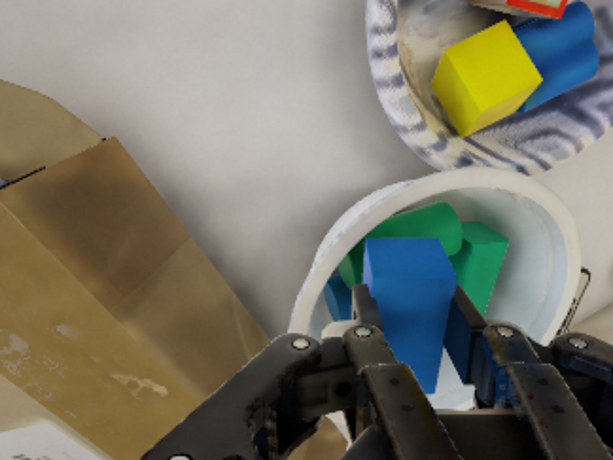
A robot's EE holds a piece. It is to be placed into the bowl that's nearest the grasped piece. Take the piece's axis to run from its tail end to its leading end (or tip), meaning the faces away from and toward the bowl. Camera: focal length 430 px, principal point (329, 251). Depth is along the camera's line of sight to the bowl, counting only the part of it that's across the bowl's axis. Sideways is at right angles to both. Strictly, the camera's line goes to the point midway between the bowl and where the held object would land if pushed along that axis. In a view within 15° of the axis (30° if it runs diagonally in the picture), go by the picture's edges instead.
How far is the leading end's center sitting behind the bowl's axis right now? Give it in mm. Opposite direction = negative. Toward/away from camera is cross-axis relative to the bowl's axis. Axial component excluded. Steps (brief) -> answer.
Leading end at (395, 296), bowl at (442, 320)
Gap along the axis ≈ 4.0 mm
Pushed straight in, it lands at (391, 291)
Its miss has a component of 53.3 px toward the viewer
Scale that way ≈ 1.51 px/mm
Offset = 53.3 / 1.51 = 35.3 mm
Answer: -35.3
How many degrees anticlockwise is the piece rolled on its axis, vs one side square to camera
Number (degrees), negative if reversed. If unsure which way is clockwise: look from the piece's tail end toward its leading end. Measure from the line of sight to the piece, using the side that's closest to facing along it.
-17
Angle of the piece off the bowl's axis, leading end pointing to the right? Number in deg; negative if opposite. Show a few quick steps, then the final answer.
Leading end at (395, 296)
20 mm back along its center line: (403, 326)
If it were straight, that would be at (415, 324)
The difference has a component of 10.5 px to the left
At about 2.49 px/mm, that's 10.5 / 2.49 = 4.2 mm
Its tail end leans asin(4.2 / 20) = 12° that way, so its leading end points to the right
Answer: 12
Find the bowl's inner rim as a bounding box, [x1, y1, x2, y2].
[307, 188, 566, 419]
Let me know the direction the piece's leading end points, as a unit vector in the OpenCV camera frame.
[-0.02, -0.51, 0.86]
